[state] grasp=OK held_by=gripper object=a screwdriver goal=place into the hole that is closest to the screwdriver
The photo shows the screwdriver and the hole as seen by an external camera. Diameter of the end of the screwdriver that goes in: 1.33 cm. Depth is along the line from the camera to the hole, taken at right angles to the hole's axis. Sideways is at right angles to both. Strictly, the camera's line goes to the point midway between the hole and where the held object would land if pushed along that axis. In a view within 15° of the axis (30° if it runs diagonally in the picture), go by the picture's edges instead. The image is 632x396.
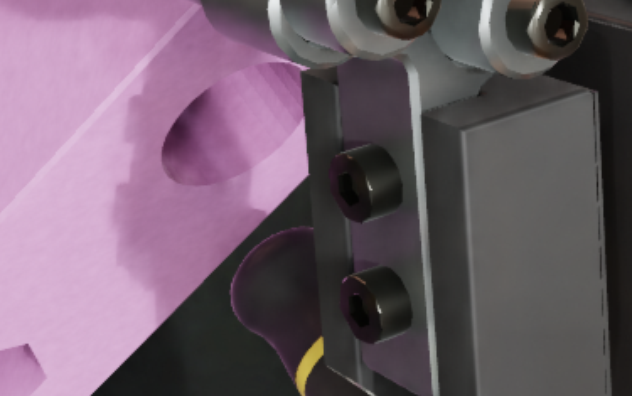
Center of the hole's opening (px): (237, 125)
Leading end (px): (272, 261)
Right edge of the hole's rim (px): (307, 75)
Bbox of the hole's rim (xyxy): [161, 62, 311, 185]
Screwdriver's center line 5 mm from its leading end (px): (298, 294)
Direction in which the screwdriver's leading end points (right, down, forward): [-0.46, -0.59, 0.66]
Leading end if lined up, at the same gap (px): (291, 201)
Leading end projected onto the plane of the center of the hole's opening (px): (220, 186)
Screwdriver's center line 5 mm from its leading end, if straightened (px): (297, 297)
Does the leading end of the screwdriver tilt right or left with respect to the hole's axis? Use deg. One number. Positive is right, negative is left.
-3
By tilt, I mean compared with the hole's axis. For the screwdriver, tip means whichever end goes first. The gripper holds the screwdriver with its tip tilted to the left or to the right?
The tip is tilted to the left.
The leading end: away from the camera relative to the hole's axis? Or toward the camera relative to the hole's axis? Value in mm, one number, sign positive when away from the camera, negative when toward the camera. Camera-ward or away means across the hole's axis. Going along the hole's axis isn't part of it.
8.3
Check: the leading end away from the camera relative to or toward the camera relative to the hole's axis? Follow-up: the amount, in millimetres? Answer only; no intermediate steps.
Away, 8.3 mm
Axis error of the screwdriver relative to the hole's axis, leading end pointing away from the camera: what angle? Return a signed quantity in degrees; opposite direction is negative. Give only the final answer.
3
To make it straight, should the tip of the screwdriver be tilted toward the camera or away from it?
The tip should be tilted 3° toward the camera.
